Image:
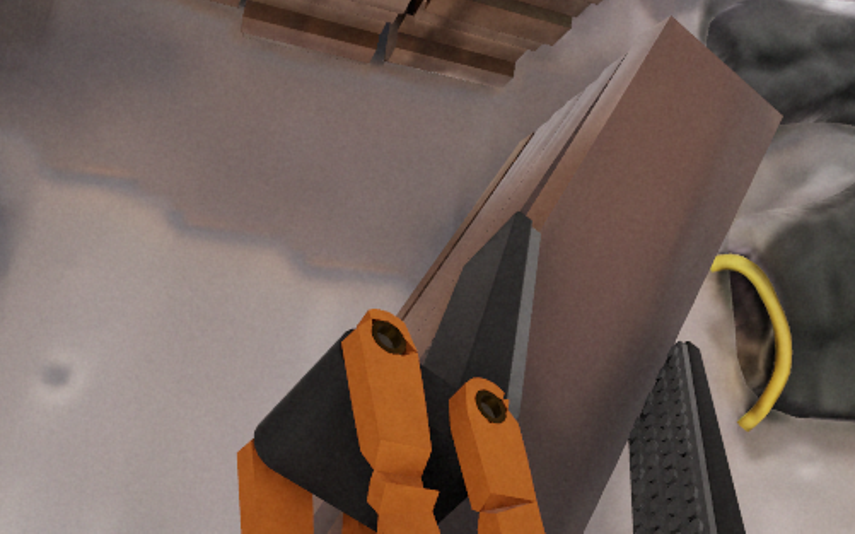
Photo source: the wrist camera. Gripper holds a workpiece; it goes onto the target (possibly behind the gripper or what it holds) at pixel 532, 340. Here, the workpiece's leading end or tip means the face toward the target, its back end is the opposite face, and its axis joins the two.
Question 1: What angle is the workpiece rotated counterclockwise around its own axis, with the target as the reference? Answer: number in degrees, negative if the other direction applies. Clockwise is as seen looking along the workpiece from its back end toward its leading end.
+1

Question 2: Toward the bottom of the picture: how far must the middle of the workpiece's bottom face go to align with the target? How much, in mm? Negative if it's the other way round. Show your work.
Leading end at (551, 337), target at (532, 340)
Gap along the axis ≈ 14.4 mm
Pushed straight on, it lands at (532, 339)
Its miss has a component of 1.1 px toward the top of the picture
Scale that way ≈ 3.87 px/mm
Offset = 1.1 / 3.87 = 0.3 mm
Final answer: +0.3

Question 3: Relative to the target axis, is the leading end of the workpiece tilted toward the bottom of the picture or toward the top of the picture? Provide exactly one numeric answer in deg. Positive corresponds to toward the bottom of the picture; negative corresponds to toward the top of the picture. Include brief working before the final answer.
Leading end at (551, 337)
10 mm back along its center line: (569, 337)
If it were straight, that would be at (565, 336)
The difference has a component of 0.4 px toward the bottom of the picture
At about 4.27 px/mm, that's 0.4 / 4.27 = 0.1 mm
Its back end leans asin(0.1 / 10) = 1° that way, so its leading end points toward the top of the picture
Final answer: -1

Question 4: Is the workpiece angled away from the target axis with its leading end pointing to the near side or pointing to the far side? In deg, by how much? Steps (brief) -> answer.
If it were straight, the workpiece would be seen about 20° from end-on
It's seen about 26° from end-on
Its back end leans 26 - 20 = 6° to the far side, so its leading end points to the near side
Final answer: 6° to the near side
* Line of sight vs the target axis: 19°
